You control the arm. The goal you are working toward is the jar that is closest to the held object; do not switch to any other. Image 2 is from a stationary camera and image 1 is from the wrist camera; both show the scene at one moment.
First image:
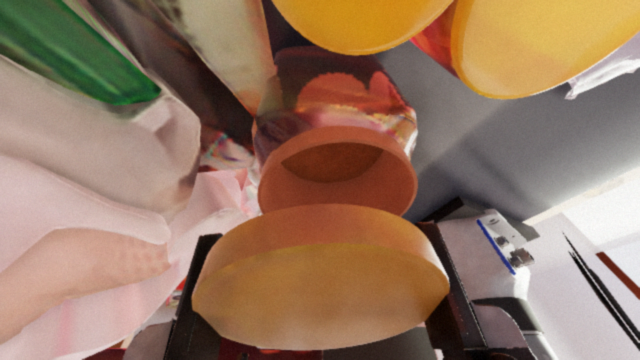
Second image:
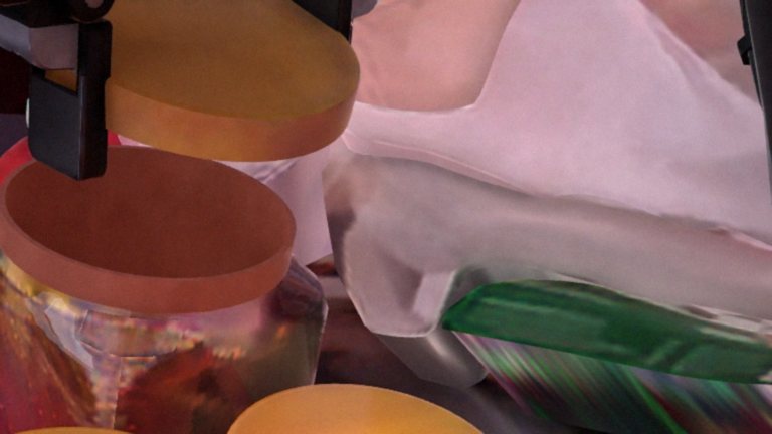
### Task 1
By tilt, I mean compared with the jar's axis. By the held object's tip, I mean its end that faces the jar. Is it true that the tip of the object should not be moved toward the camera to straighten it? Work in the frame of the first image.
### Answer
No
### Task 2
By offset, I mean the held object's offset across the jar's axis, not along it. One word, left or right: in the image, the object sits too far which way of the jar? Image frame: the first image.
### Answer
left
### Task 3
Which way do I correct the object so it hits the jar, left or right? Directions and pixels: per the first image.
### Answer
right
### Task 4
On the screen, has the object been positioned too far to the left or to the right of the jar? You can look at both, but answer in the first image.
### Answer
It has been positioned too far to the left.
